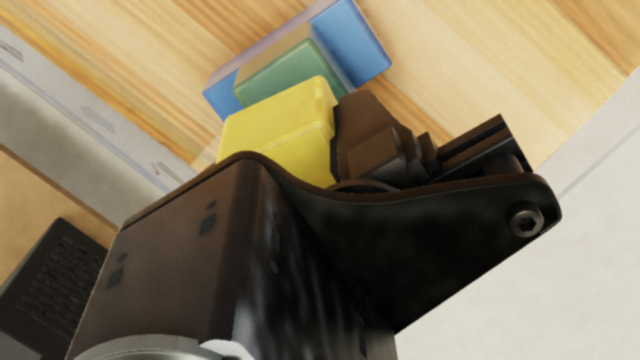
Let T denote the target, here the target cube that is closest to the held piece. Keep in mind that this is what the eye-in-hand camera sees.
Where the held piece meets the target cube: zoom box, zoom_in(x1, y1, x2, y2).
zoom_in(180, 0, 420, 240)
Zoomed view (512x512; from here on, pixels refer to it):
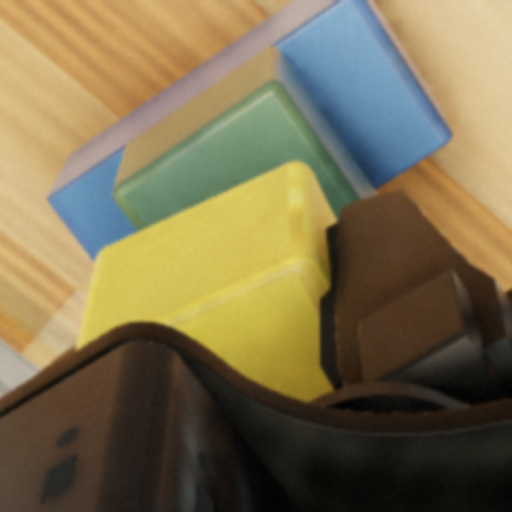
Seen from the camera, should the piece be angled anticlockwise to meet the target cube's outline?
Yes
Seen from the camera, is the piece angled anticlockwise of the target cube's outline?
No
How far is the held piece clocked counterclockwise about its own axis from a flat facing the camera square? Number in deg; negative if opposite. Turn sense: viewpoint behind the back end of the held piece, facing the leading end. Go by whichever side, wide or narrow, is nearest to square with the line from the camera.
28
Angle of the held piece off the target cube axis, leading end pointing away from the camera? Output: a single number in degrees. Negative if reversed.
-8
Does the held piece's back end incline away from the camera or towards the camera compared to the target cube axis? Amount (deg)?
Away, 8°
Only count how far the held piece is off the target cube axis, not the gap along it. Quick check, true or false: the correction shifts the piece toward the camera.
True
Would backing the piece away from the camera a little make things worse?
Yes
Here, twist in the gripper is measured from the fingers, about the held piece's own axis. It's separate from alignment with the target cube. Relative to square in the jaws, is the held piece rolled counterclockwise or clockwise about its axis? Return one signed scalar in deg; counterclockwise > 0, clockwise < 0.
-7
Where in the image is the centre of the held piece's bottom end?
[250, 301]
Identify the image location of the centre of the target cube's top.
[252, 223]
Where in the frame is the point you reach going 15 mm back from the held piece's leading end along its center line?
[249, 358]
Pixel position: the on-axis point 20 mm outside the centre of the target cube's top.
[252, 266]
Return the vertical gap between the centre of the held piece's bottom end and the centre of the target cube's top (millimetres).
27.3 mm
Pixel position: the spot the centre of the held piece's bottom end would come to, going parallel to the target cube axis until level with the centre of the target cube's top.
[251, 238]
